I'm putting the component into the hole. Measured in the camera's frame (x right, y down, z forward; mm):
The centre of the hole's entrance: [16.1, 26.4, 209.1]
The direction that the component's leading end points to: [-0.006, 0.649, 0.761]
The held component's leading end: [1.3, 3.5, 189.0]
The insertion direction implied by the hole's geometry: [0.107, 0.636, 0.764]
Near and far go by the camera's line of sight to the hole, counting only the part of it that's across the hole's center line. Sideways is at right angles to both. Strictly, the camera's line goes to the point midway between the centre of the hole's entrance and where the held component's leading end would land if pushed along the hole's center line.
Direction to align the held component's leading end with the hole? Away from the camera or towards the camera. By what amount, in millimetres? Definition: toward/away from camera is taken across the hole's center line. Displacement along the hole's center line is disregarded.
6 mm towards
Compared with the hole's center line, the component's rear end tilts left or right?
right
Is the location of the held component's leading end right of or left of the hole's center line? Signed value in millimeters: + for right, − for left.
-11
